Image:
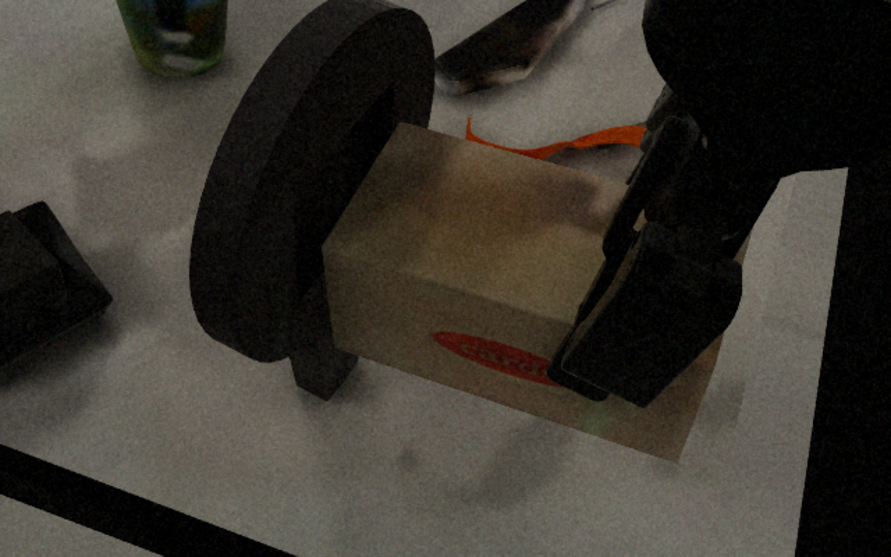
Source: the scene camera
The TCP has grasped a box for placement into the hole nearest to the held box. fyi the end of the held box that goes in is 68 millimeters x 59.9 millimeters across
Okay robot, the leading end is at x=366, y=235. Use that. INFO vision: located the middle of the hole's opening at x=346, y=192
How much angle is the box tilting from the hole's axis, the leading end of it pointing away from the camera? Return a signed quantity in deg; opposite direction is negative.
-1

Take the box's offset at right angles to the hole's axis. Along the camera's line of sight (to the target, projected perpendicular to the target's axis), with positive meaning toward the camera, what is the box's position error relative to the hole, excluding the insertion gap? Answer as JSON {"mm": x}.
{"mm": -6}

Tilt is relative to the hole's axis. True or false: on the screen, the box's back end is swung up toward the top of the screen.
True

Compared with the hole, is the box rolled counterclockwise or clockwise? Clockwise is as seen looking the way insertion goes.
counterclockwise

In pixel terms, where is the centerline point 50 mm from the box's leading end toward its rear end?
x=489, y=273

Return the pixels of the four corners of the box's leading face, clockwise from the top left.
x=399, y=120, x=402, y=226, x=333, y=348, x=320, y=246

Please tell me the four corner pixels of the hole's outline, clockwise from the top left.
x=394, y=79, x=388, y=192, x=297, y=303, x=292, y=192

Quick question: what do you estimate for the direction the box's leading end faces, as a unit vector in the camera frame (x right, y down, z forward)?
[-0.93, -0.29, 0.22]

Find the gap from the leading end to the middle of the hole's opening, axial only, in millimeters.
12 mm

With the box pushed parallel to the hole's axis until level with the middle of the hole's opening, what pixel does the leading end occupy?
x=338, y=222

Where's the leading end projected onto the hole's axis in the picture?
x=373, y=205

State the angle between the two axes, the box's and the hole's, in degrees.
7°
